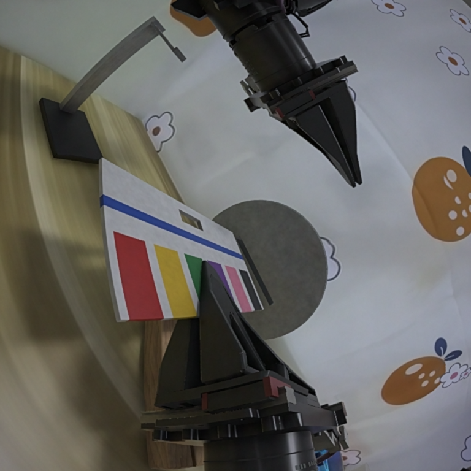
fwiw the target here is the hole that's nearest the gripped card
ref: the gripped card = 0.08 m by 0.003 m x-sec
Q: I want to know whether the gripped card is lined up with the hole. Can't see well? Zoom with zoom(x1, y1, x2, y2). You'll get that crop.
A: zoom(90, 150, 370, 430)
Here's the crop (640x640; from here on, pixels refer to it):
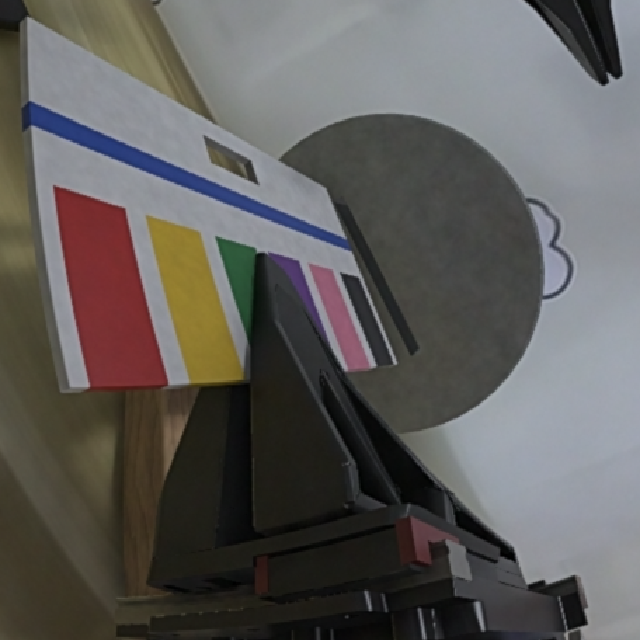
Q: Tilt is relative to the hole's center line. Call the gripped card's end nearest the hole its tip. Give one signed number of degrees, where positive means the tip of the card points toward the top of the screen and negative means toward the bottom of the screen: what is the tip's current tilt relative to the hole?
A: -8
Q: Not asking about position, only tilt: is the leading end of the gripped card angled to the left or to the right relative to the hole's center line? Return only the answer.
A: right
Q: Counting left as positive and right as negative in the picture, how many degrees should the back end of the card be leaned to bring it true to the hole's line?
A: -6°
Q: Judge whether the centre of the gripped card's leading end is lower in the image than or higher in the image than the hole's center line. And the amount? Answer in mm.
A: higher, 2.4 mm
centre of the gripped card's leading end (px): (356, 273)
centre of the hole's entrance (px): (376, 275)
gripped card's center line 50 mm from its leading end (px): (297, 255)
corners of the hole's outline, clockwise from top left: (333, 201), (342, 195), (421, 351), (411, 356)
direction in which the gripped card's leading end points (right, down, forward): [0.42, 0.24, 0.88]
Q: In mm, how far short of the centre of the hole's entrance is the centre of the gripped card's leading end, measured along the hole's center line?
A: Can't tell exactly at this size: probably 28 to 55 mm. A closer look would help.
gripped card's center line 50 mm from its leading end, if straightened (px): (311, 279)
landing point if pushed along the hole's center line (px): (379, 270)
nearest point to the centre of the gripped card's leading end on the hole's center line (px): (353, 279)
